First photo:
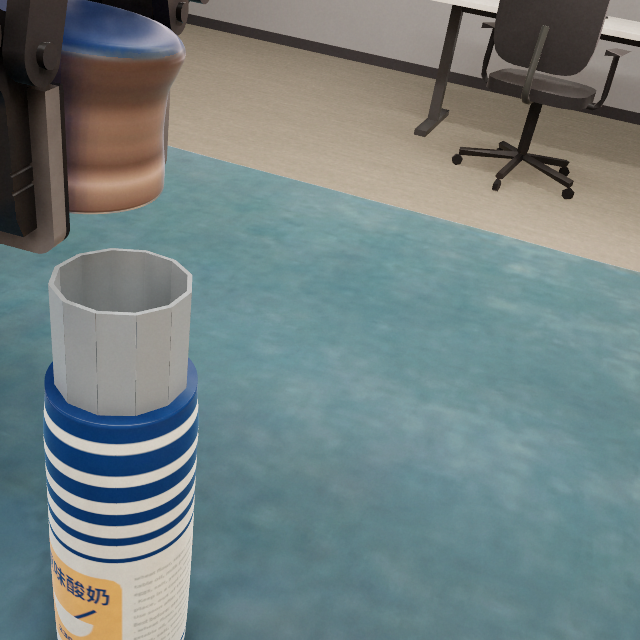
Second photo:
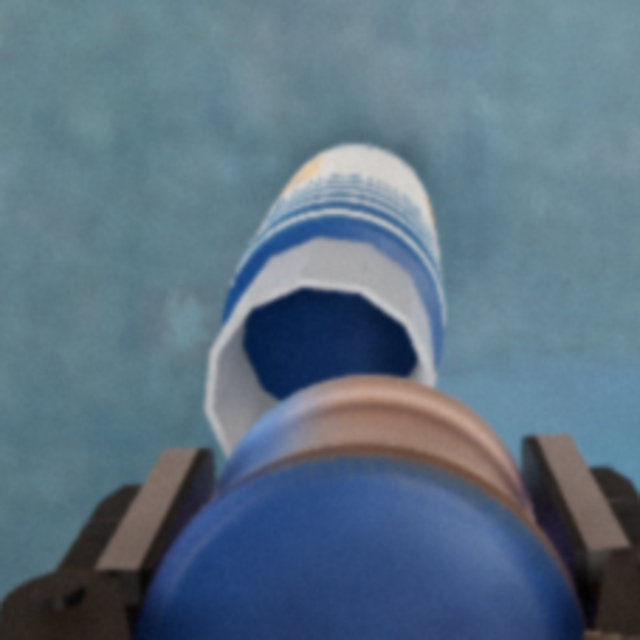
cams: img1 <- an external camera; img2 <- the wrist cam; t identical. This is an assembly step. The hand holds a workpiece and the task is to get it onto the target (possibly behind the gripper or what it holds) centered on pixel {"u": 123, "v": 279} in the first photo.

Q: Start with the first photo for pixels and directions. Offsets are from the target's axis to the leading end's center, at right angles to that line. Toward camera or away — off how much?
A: 3.5 mm toward the camera.
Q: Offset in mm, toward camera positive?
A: 3.5 mm
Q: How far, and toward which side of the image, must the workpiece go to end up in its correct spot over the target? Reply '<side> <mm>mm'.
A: right 13.0mm
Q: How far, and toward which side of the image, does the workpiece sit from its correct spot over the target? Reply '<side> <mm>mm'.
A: left 13.0mm
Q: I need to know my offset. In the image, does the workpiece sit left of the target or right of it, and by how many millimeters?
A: Left of it, 13.0 mm
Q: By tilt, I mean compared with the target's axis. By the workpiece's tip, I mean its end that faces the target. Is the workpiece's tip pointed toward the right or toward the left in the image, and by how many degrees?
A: Toward the left, 4°
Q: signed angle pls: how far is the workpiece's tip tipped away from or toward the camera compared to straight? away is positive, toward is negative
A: +2°
